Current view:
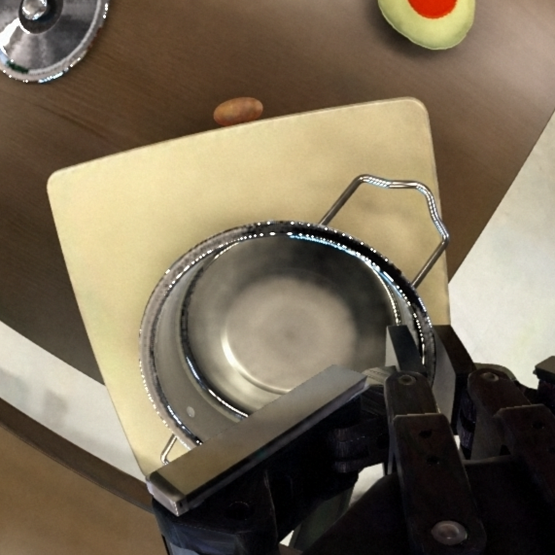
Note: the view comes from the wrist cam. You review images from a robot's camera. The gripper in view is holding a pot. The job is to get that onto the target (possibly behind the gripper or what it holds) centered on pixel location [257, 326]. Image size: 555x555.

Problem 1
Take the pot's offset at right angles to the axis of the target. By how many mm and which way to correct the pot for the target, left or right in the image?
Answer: 12.8 mm left

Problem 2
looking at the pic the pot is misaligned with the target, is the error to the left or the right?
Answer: to the right
